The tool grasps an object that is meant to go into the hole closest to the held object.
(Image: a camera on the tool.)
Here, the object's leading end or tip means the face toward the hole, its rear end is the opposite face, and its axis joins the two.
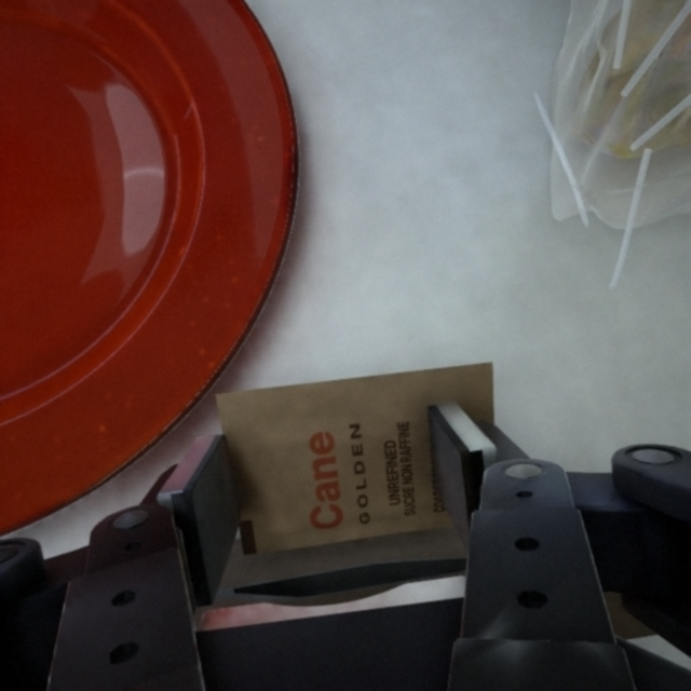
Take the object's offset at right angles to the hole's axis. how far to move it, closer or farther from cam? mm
closer, 6.7 mm
